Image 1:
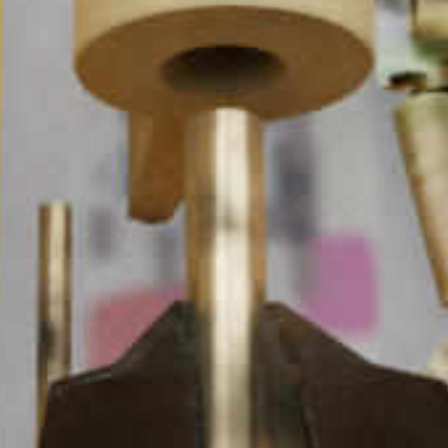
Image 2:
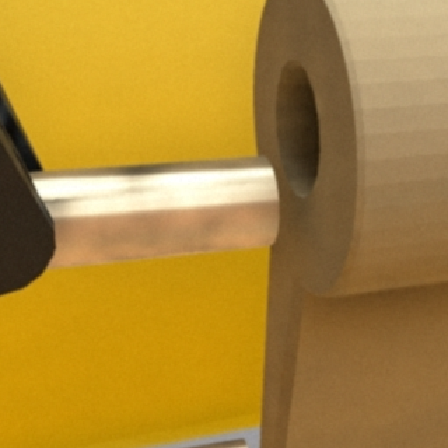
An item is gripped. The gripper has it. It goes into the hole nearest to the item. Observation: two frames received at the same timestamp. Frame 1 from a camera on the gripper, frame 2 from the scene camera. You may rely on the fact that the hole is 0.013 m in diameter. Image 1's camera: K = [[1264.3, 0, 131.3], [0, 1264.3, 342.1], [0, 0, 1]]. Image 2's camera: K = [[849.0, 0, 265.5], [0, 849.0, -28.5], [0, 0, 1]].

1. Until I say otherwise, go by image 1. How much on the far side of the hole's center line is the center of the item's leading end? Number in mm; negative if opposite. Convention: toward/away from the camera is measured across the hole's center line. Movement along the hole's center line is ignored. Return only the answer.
7.0
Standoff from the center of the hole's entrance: 3.0 mm

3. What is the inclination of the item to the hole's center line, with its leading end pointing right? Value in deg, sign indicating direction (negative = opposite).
-1
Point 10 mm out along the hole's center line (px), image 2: [193, 135]
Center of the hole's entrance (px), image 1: [223, 72]
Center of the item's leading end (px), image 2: [265, 200]
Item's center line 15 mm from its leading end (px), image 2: [107, 214]
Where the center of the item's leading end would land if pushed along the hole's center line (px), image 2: [294, 197]
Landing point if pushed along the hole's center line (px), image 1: [223, 98]
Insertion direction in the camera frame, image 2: [0.96, -0.02, 0.29]
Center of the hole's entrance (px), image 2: [296, 127]
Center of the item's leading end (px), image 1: [223, 124]
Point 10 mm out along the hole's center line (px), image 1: [223, 165]
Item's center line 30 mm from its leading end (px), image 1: [228, 399]

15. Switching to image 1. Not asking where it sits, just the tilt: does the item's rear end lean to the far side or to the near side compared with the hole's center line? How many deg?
Near side, 1 deg

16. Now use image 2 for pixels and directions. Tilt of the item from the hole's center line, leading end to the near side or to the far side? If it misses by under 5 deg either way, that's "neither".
neither
